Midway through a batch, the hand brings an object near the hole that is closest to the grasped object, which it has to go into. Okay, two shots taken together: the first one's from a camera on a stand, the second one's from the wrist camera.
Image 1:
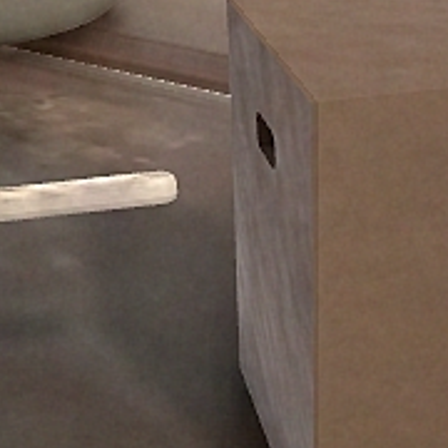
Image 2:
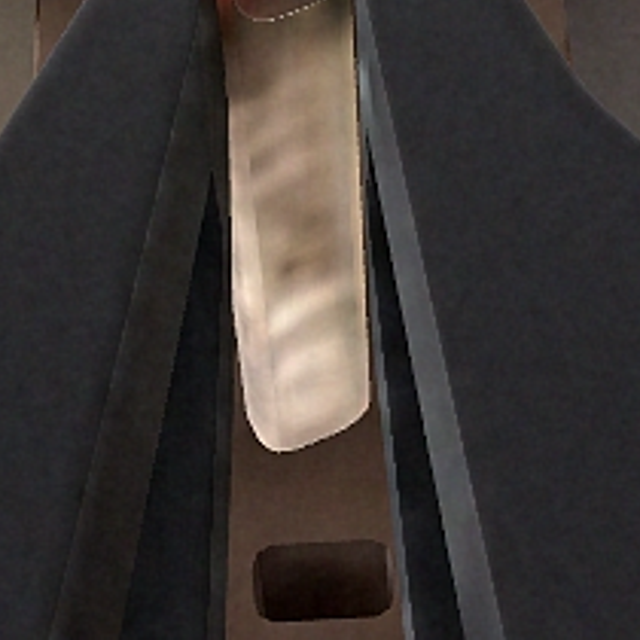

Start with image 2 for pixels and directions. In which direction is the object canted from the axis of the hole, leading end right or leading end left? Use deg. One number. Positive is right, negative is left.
0

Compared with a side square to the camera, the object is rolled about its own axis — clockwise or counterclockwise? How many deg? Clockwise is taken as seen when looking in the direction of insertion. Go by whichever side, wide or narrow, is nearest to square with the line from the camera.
counterclockwise, 19°

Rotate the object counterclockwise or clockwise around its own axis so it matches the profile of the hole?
clockwise

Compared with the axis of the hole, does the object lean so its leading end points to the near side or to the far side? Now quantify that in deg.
0°

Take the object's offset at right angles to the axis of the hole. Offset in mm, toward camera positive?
-5.5 mm

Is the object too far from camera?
Yes

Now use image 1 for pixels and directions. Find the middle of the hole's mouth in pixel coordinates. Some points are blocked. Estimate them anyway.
x=265, y=140

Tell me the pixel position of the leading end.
x=175, y=185

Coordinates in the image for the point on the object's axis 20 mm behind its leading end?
x=36, y=200

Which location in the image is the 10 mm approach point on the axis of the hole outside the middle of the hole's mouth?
x=195, y=147

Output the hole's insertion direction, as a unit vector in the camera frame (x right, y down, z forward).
[0.99, -0.11, 0.00]

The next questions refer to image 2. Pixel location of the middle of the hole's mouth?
x=323, y=580

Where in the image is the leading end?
x=310, y=422

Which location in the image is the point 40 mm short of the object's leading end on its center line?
x=280, y=84

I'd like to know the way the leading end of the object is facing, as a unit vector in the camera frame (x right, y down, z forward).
[0.06, 0.67, 0.74]

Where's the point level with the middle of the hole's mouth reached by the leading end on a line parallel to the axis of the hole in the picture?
x=317, y=507

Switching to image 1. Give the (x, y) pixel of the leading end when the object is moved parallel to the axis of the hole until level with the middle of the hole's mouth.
x=266, y=175

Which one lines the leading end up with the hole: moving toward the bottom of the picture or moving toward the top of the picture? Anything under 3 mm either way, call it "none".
up

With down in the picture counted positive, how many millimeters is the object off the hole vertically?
5.0 mm
